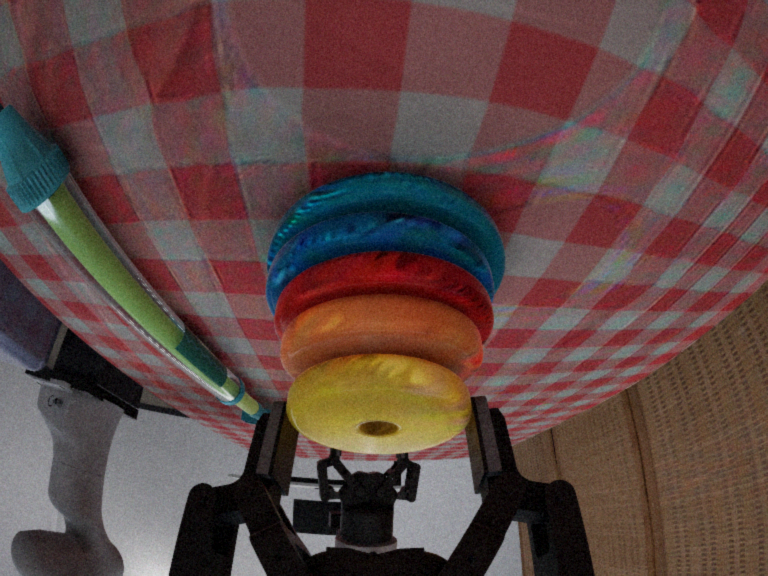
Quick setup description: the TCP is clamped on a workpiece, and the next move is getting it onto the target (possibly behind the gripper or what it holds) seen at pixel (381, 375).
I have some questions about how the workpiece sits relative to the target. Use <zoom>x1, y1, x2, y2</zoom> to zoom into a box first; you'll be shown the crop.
<zoom>190, 176, 590, 576</zoom>
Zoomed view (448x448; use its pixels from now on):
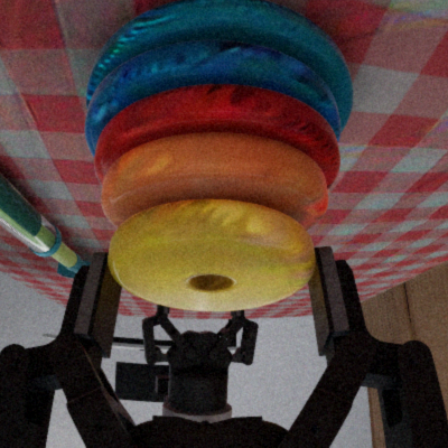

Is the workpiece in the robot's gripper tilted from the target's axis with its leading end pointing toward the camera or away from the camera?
away

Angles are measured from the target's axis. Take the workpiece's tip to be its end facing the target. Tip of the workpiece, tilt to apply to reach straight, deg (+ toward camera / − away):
10°

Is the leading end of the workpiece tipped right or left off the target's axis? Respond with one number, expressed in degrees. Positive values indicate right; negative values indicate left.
1

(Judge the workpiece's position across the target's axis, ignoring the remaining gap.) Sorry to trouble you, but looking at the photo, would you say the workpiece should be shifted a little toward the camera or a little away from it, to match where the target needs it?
toward

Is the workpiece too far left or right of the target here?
left

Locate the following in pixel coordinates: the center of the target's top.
x=214, y=223

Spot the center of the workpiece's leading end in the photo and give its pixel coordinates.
x=211, y=250

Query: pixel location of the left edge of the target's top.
x=107, y=221

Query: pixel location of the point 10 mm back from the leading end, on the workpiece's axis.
x=211, y=273

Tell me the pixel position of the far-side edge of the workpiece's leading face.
x=211, y=285

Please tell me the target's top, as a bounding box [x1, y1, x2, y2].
[104, 173, 324, 253]

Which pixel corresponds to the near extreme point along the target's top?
x=215, y=172

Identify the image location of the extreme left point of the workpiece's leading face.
x=117, y=246

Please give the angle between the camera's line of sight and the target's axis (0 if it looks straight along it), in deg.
70

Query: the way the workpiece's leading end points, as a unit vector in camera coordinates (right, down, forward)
[0.00, -0.70, 0.71]

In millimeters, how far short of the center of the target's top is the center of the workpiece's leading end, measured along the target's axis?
8.8 mm

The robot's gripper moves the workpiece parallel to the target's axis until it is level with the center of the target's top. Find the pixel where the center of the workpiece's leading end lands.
x=211, y=229

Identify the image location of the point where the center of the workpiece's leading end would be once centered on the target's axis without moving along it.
x=214, y=245
